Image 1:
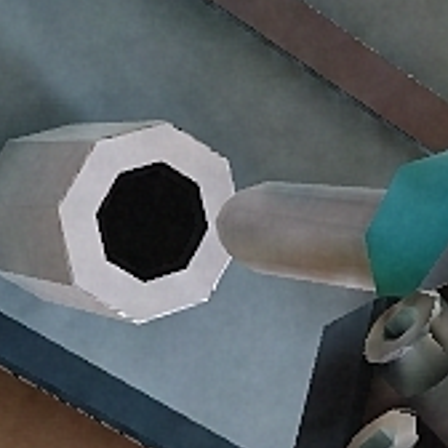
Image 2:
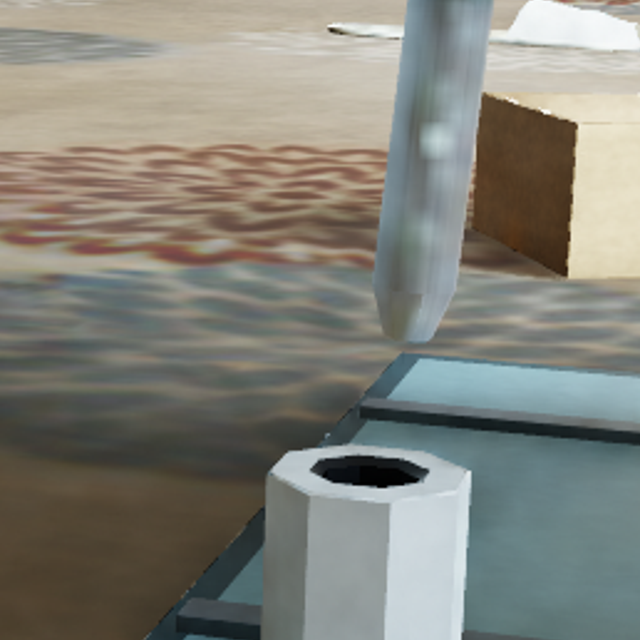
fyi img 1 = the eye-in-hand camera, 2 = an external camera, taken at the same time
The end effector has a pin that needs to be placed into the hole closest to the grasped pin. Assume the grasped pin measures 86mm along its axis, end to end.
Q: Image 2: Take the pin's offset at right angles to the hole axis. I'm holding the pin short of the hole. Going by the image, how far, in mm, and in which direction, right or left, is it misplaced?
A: 4 mm, right
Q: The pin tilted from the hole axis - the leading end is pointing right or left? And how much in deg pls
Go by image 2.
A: Left, 4°
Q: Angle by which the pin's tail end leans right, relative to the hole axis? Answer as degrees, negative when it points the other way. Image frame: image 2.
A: 4
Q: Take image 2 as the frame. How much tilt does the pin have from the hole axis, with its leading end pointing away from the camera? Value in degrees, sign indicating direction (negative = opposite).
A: -1
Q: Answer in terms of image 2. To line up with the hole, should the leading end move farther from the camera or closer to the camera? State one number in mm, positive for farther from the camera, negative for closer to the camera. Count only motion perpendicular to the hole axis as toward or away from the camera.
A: -2
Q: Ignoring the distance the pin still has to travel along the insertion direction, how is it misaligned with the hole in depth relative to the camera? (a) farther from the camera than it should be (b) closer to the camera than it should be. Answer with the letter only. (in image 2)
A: a
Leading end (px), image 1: (235, 223)
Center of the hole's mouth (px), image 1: (153, 221)
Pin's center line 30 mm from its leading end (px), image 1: (383, 240)
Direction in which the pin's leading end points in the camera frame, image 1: [-0.55, 0.07, 0.83]
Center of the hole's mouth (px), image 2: (369, 470)
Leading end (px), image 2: (407, 338)
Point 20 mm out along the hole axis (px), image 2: (377, 298)
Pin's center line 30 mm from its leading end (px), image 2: (441, 73)
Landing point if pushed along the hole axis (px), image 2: (400, 468)
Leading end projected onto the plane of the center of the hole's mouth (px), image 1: (183, 218)
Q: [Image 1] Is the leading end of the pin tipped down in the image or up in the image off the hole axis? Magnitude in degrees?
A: 0°
